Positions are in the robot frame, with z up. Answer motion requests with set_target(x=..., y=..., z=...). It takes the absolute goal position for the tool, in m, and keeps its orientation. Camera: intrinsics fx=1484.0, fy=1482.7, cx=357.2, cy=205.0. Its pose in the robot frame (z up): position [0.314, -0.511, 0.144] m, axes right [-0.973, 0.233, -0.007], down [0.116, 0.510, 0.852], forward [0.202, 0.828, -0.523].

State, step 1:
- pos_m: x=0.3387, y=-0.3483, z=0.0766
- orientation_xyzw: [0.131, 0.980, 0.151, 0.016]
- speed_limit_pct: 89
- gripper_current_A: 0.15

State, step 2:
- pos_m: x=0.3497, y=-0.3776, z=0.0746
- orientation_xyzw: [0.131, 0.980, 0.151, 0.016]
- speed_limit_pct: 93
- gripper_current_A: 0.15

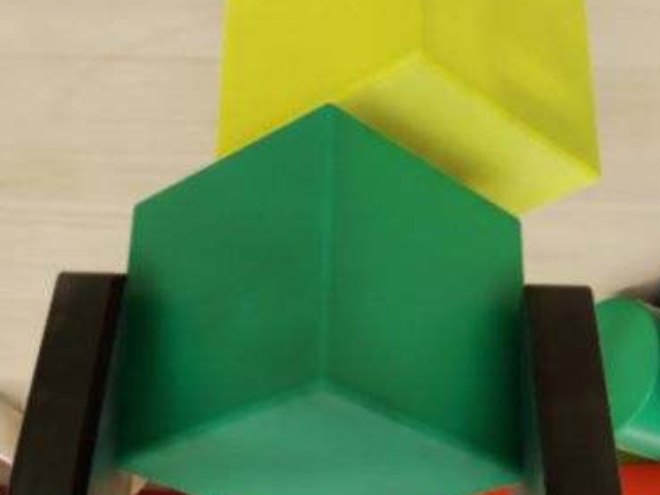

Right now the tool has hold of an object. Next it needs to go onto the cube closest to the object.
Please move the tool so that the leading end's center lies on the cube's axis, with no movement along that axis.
set_target(x=0.3409, y=-0.3778, z=0.0746)
